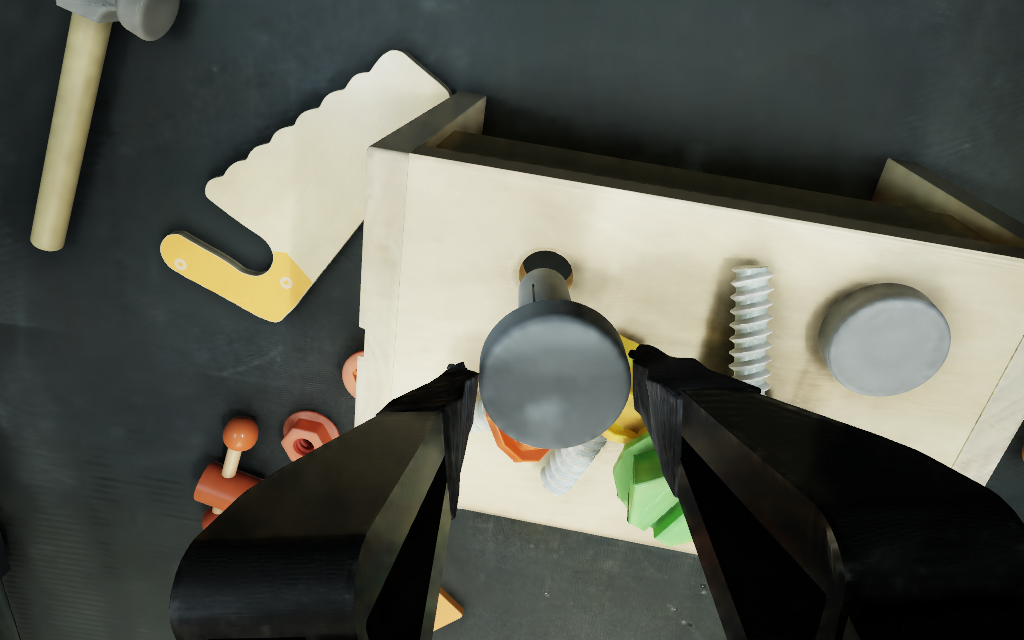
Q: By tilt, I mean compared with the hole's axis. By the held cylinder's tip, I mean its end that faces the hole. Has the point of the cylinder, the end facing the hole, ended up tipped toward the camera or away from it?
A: Away from it
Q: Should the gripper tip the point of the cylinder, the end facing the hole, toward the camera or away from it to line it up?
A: Toward the camera
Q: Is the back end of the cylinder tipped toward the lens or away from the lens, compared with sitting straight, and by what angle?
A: Toward the lens, 3°
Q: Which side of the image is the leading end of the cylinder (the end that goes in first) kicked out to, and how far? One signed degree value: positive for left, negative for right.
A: 7°
